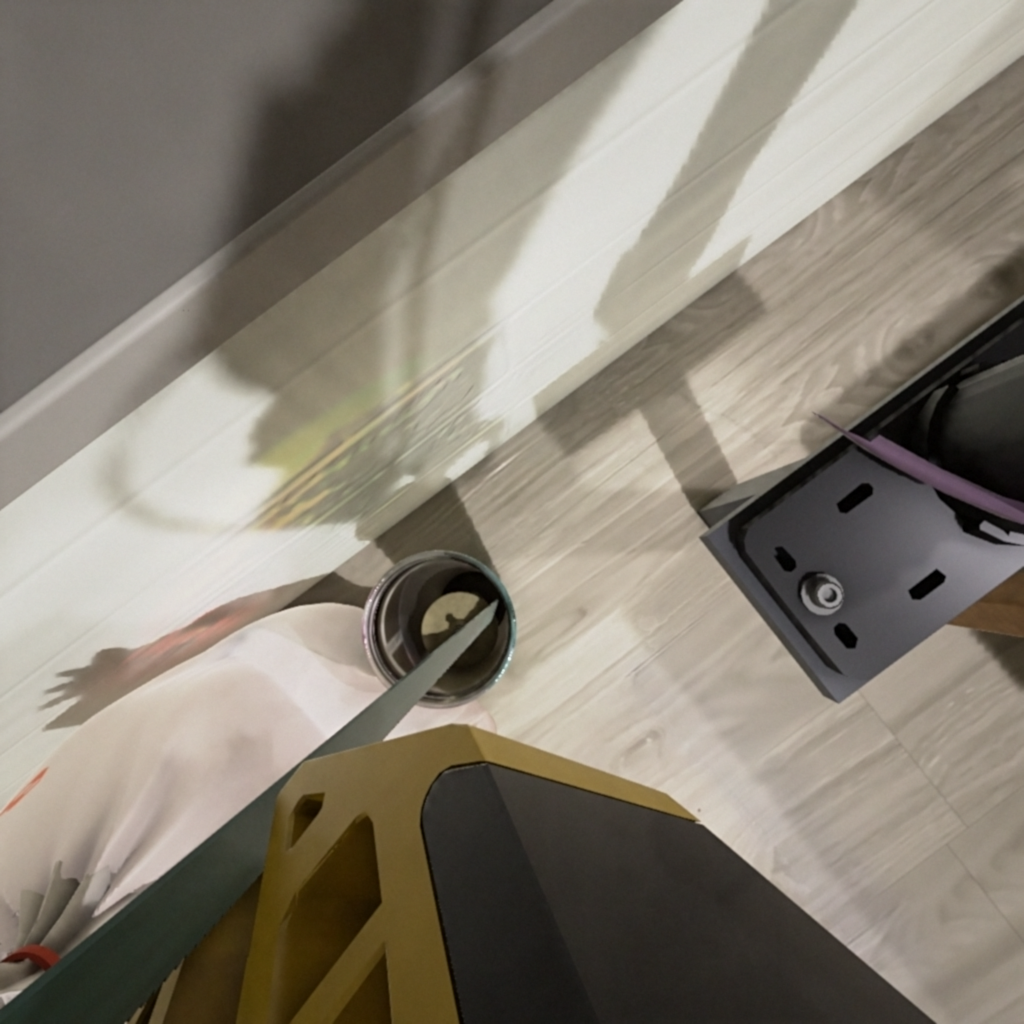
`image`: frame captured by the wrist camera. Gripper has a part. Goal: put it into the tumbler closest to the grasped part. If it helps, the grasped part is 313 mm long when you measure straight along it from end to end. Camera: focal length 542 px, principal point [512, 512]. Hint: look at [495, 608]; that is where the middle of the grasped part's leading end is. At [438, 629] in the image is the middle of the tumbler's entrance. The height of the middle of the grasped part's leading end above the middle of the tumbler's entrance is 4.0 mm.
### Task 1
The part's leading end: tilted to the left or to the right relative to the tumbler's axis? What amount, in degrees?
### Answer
1° right

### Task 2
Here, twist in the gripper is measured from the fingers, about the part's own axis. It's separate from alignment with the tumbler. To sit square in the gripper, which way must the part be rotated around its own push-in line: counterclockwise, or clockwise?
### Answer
It must be rotated clockwise, by 20 degrees.

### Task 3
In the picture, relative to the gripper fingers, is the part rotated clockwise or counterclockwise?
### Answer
It's rotated counterclockwise.

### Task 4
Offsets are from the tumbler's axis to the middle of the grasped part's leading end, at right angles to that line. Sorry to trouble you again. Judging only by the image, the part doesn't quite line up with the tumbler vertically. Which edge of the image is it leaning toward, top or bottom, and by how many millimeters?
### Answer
Top, 13 mm

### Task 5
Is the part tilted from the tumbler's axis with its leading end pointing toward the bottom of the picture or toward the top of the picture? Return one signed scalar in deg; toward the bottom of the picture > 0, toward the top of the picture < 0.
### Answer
0

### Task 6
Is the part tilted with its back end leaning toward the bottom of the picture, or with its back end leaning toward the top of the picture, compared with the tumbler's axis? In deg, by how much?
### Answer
0°

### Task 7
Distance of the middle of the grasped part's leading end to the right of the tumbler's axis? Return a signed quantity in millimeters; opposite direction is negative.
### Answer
+34

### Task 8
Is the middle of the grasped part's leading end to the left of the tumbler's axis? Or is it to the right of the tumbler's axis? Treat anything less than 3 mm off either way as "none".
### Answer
Right

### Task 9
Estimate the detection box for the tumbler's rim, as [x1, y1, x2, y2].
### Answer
[365, 554, 512, 705]

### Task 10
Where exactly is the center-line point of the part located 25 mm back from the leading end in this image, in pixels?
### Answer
[490, 612]

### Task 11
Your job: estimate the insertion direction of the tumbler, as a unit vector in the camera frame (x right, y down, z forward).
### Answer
[0.06, 0.08, 0.99]

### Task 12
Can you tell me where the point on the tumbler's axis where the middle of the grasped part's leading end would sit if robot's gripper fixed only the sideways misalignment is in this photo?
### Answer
[436, 629]

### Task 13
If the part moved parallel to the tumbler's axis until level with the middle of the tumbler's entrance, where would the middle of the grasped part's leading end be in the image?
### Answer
[495, 607]
